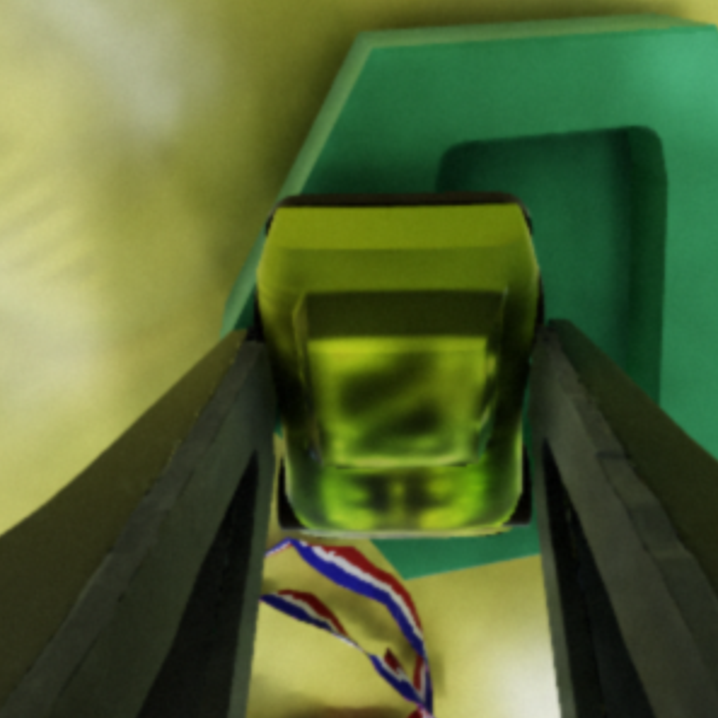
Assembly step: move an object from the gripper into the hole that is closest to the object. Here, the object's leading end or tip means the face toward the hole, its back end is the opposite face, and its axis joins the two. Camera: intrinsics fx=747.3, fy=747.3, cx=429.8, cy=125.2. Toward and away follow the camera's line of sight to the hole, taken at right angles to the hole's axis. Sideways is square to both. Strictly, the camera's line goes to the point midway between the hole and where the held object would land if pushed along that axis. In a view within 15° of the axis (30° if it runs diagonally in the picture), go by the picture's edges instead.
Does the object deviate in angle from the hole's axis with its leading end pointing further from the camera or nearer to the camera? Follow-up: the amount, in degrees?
5 deg nearer
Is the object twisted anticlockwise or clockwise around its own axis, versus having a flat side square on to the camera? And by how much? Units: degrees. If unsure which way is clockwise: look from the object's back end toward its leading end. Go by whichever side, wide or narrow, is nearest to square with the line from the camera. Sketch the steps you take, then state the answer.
Across its leading end, its midline runs from (279, 372) to (527, 368)
Square to the camera, that would run from (279, 368) to (527, 372)
So it's rolled about 2° anticlockwise
So: 2 deg anticlockwise
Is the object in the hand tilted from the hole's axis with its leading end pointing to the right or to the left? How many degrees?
13 deg right
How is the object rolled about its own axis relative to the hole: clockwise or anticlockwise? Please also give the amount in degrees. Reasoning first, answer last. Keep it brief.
Across its leading end, its midline runs from (279, 372) to (527, 368)
Matched to the hole, that would run from (280, 374) to (527, 366)
So it's rolled about 1° clockwise
So: 1 deg clockwise
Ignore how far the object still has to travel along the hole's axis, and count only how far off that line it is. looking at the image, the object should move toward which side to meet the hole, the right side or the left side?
the right side
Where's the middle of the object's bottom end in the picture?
(403, 370)
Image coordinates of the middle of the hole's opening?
(553, 319)
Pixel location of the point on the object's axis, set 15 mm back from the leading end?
(401, 457)
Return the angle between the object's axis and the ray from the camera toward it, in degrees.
42
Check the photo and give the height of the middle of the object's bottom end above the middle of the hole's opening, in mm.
8.0
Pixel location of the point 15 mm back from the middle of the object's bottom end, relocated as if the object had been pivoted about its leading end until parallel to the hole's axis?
(423, 438)
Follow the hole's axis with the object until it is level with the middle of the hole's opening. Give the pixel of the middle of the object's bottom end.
(395, 341)
